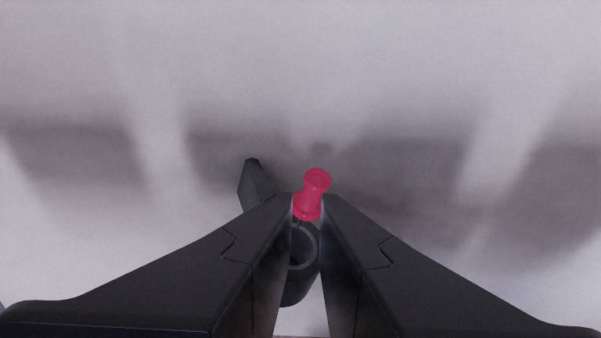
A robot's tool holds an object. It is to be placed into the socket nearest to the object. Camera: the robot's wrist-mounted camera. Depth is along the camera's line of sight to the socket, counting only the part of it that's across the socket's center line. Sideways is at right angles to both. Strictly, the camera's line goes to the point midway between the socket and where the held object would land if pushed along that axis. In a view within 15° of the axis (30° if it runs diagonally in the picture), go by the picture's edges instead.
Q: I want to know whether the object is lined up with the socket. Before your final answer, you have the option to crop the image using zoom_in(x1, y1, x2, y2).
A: zoom_in(240, 150, 390, 300)
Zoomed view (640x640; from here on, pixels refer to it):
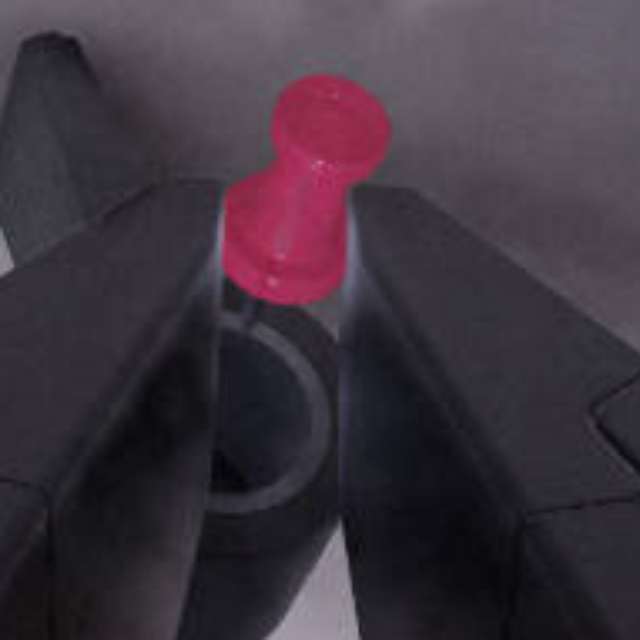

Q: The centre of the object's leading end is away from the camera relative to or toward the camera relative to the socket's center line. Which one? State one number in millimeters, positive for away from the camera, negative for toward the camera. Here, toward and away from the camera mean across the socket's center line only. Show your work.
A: Leading end at [239, 341], socket at [218, 407]
Gap along the axis ≈ 1.1 mm
Pushed straight in, it lands at [235, 350]
Its miss has a component of 59.1 px away from the camera
Scale that way ≈ 13.11 px/mm
Offset = 59.1 / 13.11 = 4.5 mm
So: 4.5
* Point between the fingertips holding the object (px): [298, 231]
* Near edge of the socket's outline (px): [183, 483]
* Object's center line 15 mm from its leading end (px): [298, 204]
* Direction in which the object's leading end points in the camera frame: [-0.24, 0.63, 0.74]
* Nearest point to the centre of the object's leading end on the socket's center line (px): [222, 398]
